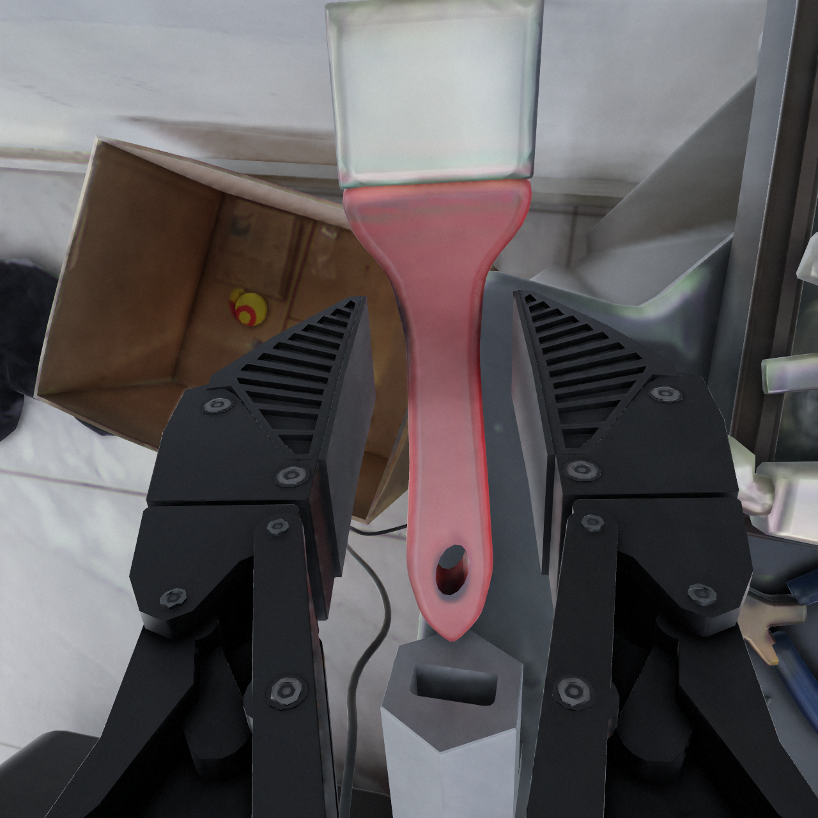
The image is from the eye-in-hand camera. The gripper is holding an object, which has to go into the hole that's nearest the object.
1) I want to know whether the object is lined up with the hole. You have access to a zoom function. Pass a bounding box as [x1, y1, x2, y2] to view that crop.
[310, 440, 650, 780]
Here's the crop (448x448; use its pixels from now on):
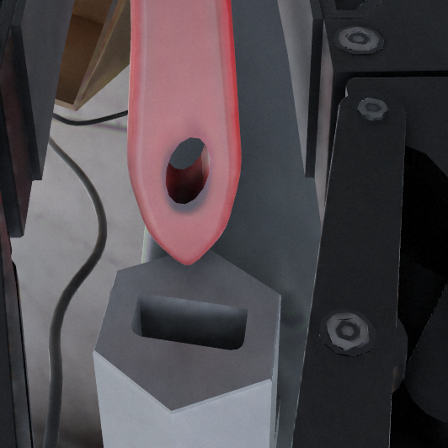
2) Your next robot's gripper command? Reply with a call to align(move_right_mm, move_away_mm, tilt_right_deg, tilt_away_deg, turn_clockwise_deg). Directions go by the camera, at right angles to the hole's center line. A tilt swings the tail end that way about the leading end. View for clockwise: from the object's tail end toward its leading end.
align(0.0, -11.6, 0, 0, 11)
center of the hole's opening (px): x=189, y=321
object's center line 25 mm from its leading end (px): x=184, y=171
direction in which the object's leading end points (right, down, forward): [0.05, 0.85, 0.52]
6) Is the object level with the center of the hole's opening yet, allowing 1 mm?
no
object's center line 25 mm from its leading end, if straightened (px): x=184, y=172
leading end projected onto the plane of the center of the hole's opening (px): x=187, y=279
